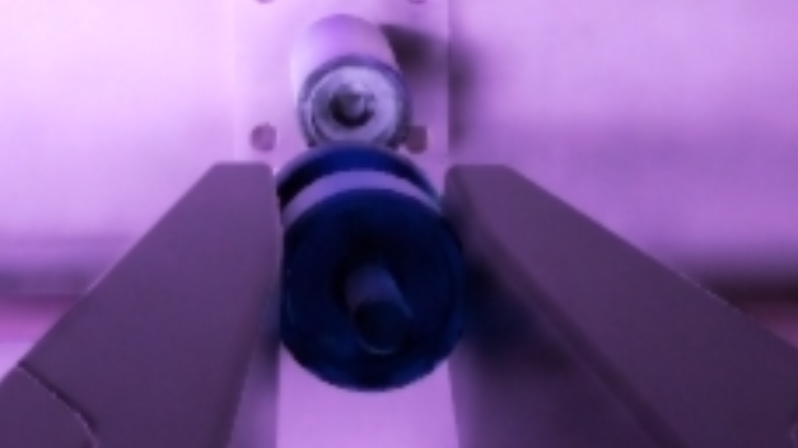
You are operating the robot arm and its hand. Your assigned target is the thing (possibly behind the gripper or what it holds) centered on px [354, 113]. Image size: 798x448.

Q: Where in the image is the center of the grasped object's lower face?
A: (349, 235)

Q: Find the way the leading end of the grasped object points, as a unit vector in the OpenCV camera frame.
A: [0.00, -0.01, 1.00]

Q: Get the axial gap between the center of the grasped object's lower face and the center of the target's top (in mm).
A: 2.5 mm

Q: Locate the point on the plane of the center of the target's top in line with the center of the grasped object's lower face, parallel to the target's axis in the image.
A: (347, 223)

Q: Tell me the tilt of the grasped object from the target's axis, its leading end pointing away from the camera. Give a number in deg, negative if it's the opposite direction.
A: 6

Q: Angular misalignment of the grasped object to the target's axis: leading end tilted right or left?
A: Left

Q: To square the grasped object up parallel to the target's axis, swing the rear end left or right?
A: Left

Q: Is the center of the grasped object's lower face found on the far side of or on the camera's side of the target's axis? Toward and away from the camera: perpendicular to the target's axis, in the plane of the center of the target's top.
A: Far side

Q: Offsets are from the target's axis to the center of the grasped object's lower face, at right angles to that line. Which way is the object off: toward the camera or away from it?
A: Away from the camera, 7.9 mm.
